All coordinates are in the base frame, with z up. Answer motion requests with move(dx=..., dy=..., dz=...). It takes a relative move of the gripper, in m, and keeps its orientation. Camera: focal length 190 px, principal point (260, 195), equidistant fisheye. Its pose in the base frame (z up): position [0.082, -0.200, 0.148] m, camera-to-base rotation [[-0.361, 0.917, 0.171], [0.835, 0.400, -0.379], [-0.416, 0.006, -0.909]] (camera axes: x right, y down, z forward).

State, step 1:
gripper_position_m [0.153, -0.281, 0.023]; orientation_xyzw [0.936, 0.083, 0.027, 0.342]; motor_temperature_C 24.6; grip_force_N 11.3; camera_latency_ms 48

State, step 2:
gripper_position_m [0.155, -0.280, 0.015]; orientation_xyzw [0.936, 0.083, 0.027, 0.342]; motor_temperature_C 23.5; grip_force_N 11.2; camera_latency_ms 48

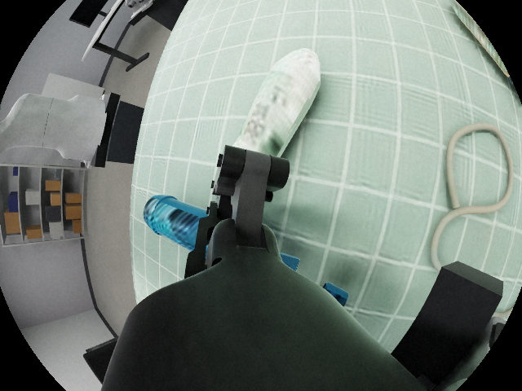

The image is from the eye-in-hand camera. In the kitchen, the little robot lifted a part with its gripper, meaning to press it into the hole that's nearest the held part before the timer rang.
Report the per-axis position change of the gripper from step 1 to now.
[0.002, 0.001, -0.008]
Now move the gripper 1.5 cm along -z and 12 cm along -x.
move(dx=-0.120, dy=0.000, dz=-0.015)
